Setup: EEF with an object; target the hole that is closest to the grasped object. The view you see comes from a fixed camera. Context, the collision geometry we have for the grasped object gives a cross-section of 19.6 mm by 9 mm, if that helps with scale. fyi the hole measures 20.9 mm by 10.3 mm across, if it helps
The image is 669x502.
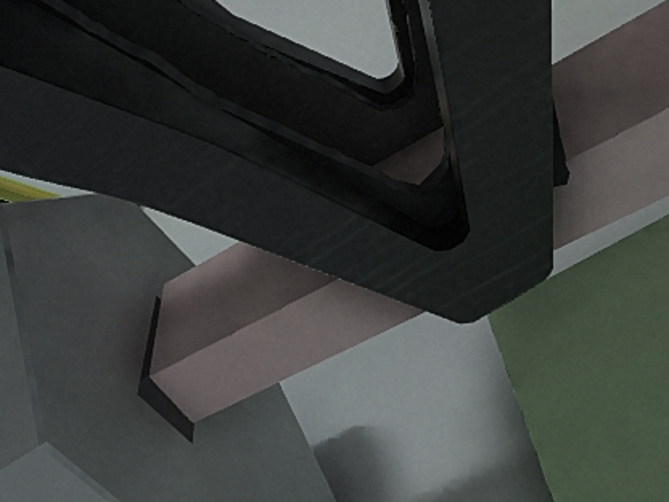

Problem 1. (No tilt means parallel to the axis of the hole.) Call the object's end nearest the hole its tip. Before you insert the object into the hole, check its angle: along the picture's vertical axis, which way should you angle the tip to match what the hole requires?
Down

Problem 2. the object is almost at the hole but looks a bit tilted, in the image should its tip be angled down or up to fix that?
its tip should be angled down.

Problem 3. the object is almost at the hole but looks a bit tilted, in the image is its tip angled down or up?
its tip is angled up.

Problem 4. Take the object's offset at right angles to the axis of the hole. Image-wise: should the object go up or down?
Down

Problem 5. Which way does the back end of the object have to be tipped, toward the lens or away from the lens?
Toward the lens

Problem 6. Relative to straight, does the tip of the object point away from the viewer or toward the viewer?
toward

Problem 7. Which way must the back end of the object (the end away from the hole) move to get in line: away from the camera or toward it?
Toward it

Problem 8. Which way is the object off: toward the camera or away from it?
Toward the camera, 1 mm.

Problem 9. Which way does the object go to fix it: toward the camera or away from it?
Away from the camera, 1 mm.
